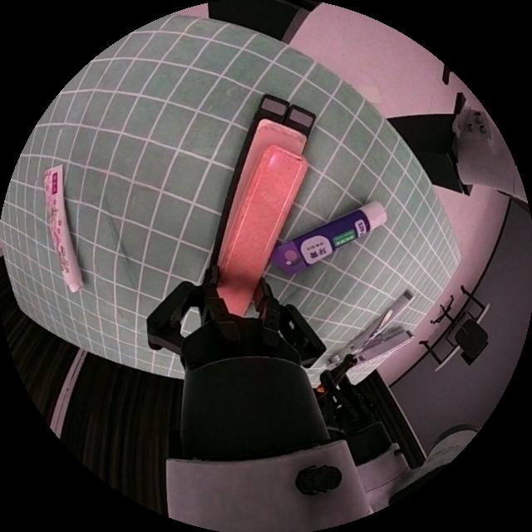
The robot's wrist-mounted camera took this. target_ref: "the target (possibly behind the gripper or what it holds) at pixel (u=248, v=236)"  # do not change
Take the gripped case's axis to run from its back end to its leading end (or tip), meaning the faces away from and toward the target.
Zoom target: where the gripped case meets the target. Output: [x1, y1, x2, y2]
[110, 70, 410, 370]
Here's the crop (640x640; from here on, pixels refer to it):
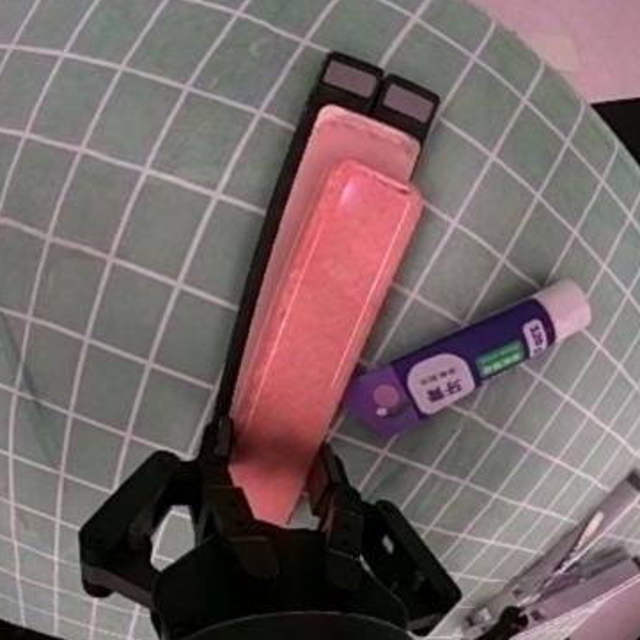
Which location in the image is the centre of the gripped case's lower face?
(299, 363)
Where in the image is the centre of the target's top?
(296, 355)
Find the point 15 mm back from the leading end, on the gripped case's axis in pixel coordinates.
(303, 374)
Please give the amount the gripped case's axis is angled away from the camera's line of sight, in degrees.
20°
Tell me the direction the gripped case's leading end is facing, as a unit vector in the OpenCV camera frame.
[-0.18, -0.46, 0.87]
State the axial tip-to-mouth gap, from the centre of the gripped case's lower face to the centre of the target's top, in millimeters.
4.9 mm
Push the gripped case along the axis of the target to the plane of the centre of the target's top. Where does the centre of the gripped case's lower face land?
(298, 360)
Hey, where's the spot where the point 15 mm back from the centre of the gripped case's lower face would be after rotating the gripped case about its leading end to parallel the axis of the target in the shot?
(303, 375)
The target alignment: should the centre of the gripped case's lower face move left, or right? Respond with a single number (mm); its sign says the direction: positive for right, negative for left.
-0.5
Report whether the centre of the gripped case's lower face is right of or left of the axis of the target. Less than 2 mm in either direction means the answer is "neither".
neither
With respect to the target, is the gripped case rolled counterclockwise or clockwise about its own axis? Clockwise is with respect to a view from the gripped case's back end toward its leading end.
Clockwise
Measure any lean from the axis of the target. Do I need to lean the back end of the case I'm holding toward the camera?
No.
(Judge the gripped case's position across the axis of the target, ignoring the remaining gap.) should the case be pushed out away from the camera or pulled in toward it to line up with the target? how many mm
pulled in toward the camera, 2.8 mm
